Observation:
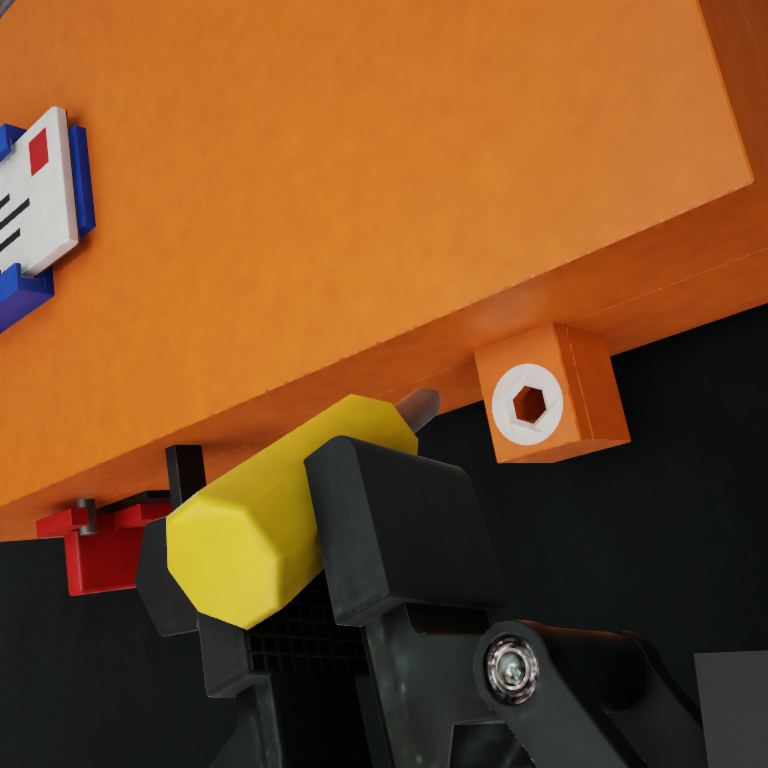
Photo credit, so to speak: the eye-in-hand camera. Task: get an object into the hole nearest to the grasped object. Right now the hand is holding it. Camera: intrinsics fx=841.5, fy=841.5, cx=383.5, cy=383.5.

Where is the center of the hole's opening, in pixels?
x=526, y=404
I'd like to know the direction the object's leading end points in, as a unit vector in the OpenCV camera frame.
[0.43, -0.29, 0.86]
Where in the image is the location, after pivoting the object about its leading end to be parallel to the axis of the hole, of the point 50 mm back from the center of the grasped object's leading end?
x=159, y=369
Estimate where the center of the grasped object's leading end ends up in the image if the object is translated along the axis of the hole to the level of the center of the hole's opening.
x=535, y=405
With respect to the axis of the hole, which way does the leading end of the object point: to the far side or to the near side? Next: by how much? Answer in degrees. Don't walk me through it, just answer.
Far side, 16 degrees
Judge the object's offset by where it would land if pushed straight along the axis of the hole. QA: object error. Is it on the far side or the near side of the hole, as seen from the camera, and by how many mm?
Near side, 1.9 mm
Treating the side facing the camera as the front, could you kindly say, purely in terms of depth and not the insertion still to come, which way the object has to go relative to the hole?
Toward the back
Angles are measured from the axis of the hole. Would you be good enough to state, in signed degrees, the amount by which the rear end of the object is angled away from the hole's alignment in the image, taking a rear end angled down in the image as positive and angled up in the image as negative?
+19°
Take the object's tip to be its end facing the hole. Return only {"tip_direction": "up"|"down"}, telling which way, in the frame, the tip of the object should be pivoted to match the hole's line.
{"tip_direction": "down"}
